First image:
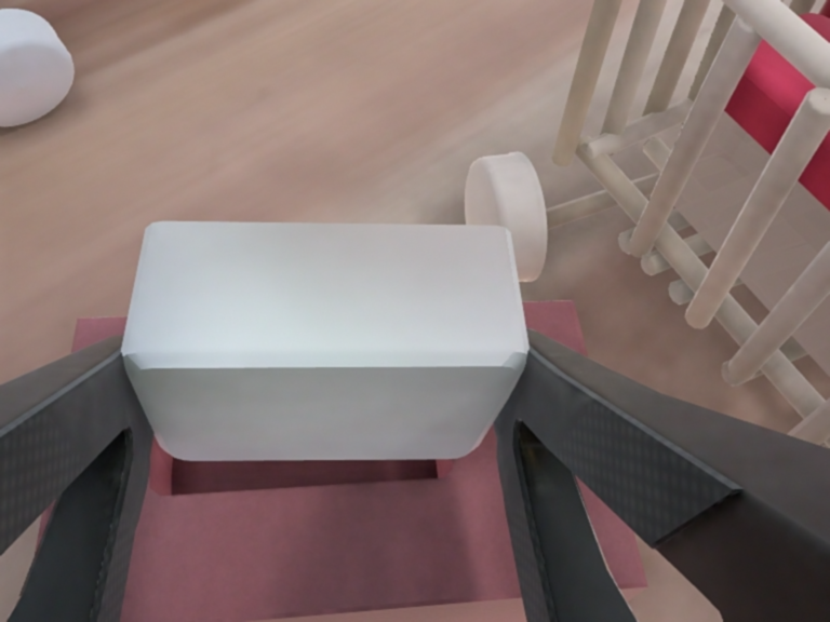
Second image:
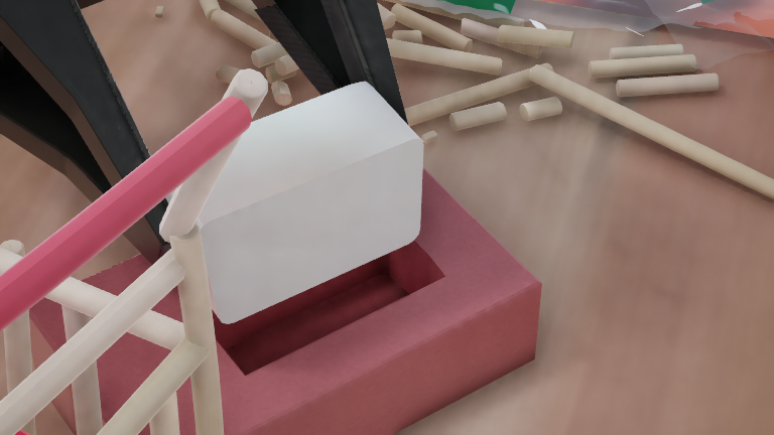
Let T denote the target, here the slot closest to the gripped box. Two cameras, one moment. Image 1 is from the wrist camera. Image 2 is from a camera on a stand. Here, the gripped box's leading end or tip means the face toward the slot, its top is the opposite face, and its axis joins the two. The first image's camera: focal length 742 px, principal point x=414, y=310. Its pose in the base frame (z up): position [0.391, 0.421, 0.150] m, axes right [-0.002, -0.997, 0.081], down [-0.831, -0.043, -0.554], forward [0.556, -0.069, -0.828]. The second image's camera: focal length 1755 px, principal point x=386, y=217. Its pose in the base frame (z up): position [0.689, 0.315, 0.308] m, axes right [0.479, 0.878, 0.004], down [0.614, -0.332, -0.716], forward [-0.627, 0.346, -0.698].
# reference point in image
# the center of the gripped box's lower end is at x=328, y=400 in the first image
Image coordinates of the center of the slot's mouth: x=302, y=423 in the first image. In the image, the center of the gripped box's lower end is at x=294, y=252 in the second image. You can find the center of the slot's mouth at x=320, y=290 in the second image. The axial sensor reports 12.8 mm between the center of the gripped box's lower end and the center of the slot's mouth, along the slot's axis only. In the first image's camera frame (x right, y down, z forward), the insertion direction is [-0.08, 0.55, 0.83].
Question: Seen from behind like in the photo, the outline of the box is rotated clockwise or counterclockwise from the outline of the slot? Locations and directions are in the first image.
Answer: clockwise
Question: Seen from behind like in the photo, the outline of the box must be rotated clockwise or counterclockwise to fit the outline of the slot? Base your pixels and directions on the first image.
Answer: counterclockwise
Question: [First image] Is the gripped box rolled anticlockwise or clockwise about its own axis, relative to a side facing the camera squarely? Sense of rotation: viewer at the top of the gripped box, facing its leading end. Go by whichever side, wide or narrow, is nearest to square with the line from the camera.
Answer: clockwise
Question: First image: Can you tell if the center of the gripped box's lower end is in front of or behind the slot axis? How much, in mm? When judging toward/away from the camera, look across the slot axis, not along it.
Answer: 2.4 mm in front
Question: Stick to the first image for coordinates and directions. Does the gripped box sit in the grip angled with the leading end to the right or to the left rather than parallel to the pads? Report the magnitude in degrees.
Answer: 2° right
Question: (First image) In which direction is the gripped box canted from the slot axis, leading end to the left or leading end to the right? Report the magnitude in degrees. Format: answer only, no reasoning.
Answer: 0°
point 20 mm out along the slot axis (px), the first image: x=296, y=369
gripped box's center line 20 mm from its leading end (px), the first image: x=325, y=335
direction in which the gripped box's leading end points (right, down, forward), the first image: [-0.08, 0.56, 0.82]
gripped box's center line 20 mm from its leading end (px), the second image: x=291, y=185
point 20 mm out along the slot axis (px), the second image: x=317, y=226
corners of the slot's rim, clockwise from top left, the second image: x=189, y=306, x=388, y=213, x=448, y=275, x=245, y=375
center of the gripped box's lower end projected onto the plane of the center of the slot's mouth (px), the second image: x=296, y=293
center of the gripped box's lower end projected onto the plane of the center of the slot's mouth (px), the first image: x=329, y=433
